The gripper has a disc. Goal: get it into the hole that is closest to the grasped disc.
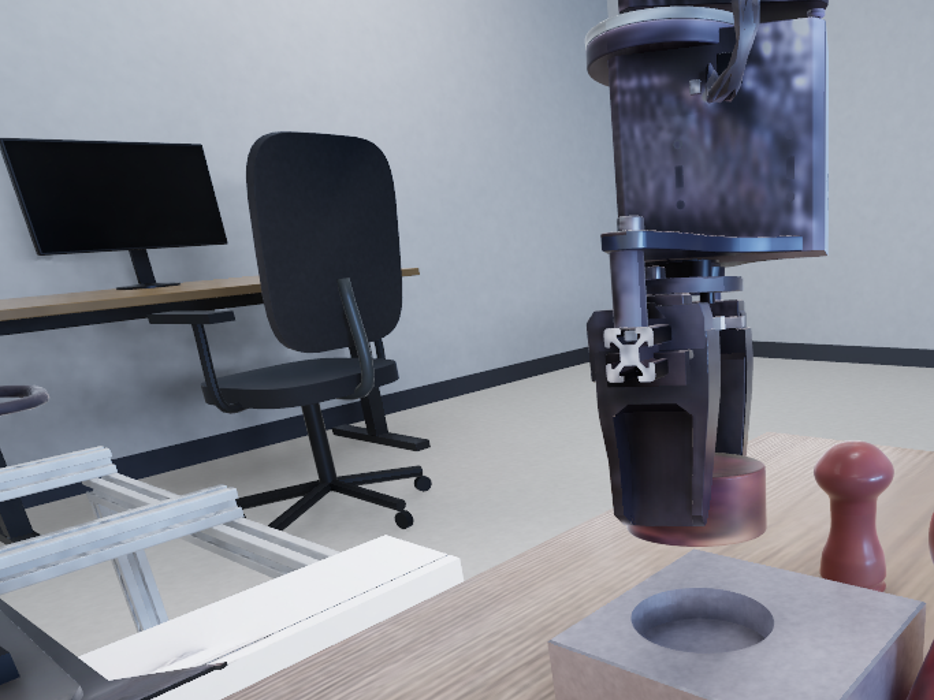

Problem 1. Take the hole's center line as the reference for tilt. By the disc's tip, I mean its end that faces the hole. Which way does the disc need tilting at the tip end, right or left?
Right

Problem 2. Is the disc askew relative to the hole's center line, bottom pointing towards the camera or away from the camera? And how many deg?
5.9° towards
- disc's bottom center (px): (695, 528)
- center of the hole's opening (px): (701, 617)
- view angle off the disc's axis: 73.6°
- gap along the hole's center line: 28 mm
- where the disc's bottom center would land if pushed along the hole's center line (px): (700, 617)
